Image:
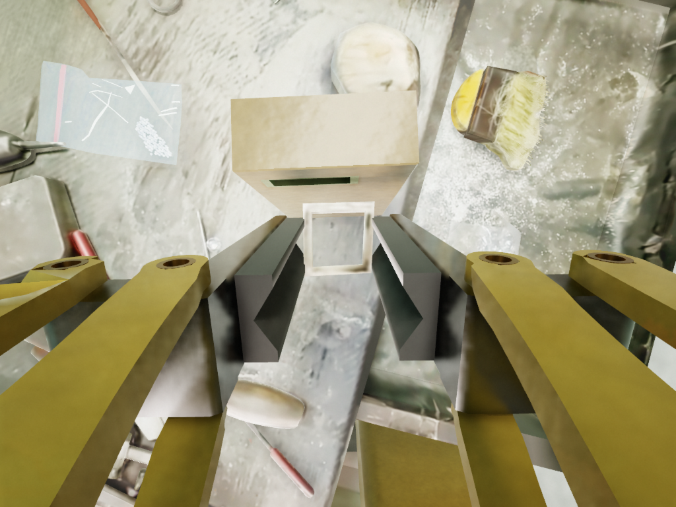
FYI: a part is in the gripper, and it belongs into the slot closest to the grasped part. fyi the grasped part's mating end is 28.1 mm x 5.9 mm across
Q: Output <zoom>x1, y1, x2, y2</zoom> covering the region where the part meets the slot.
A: <zoom>200, 100, 480, 380</zoom>
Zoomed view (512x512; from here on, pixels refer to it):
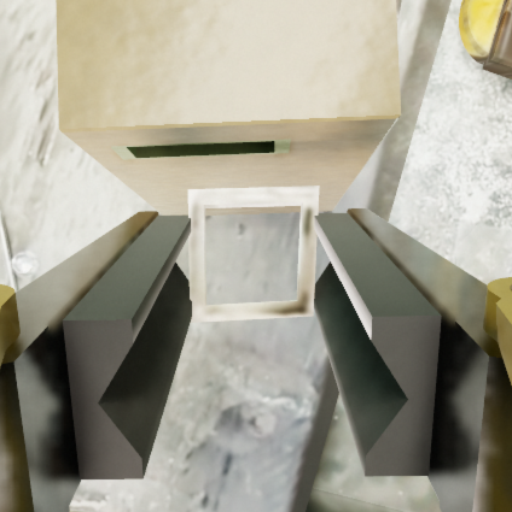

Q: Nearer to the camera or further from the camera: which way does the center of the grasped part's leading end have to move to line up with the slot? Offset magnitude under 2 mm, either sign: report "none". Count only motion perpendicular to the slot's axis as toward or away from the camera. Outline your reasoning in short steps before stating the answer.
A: Leading end at (253, 189), slot at (202, 149)
Gap along the axis ≈ 9.9 mm
Pushed straight in, it lands at (251, 144)
Its miss has a component of 4.1 px nearer to the camera
Scale that way ≈ 1.19 px/mm
Offset = 4.1 / 1.19 = 3.4 mm
Answer: further

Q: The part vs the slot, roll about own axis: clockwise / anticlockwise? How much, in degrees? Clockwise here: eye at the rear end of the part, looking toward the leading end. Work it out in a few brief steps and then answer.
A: Across its leading end, its midline runs from (189, 191) to (317, 188)
Matched to the slot, that would run from (189, 191) to (317, 187)
So it's rolled about 2° clockwise
Answer: 2° clockwise

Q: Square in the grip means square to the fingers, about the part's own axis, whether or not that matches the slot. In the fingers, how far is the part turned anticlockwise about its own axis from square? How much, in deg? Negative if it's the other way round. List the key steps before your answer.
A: Across its leading end, its midline runs from (189, 191) to (317, 188)
Square in the fingers, that would run from (189, 191) to (317, 187)
So it's rolled about 1° clockwise
Answer: -1

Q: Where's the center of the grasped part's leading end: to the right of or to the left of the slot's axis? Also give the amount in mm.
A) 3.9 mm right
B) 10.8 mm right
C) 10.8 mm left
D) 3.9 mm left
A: B

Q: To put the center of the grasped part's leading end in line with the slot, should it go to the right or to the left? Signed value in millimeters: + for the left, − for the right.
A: 10.8

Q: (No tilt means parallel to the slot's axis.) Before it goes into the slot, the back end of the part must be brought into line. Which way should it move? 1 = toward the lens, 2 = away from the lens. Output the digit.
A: 1

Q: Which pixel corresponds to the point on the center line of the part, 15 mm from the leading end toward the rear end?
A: (255, 258)

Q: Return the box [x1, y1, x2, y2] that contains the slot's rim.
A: [126, 140, 275, 158]

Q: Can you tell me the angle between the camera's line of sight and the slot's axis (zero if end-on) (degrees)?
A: 75

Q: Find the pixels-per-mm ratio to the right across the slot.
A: 4.5

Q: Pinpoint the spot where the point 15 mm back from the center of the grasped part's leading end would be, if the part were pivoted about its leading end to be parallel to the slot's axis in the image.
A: (255, 258)
